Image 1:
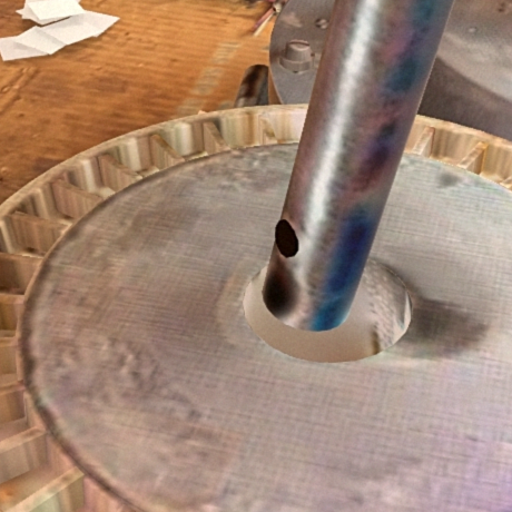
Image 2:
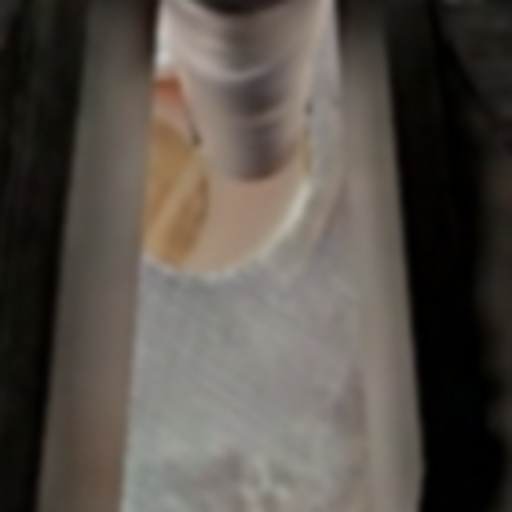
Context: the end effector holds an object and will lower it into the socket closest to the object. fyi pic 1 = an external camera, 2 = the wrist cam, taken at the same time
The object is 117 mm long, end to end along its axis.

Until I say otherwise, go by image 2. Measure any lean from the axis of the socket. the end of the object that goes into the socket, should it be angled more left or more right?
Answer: left
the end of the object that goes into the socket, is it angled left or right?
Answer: right
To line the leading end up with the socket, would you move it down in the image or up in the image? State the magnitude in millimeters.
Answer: 3.3 mm down
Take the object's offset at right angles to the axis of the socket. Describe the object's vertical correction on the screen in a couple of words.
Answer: Move it down
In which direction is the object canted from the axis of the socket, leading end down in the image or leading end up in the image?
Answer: down
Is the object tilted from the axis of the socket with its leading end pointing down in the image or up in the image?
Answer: down
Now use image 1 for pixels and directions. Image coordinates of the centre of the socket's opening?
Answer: [327, 302]
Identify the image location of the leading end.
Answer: [305, 301]
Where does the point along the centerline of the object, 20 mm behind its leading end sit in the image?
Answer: [336, 197]
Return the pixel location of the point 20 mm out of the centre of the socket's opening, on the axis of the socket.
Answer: [334, 201]
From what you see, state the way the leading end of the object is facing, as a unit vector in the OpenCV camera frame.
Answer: [-0.22, 0.72, 0.66]
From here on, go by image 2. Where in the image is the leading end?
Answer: [248, 122]
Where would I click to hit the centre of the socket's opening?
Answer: [205, 153]
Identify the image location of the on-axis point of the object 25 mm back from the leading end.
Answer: [246, 89]
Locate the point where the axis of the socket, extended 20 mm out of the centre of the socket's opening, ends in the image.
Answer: [231, 139]
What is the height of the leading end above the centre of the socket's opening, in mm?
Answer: 4.2
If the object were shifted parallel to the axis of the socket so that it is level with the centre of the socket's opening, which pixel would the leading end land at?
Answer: [242, 126]
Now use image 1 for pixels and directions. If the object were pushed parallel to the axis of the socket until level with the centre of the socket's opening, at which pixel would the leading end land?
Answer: [304, 321]
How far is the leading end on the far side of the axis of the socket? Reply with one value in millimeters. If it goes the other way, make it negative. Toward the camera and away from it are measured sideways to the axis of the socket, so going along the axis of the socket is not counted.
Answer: -4.6
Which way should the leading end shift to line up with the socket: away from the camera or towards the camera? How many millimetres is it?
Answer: 4.6 mm away
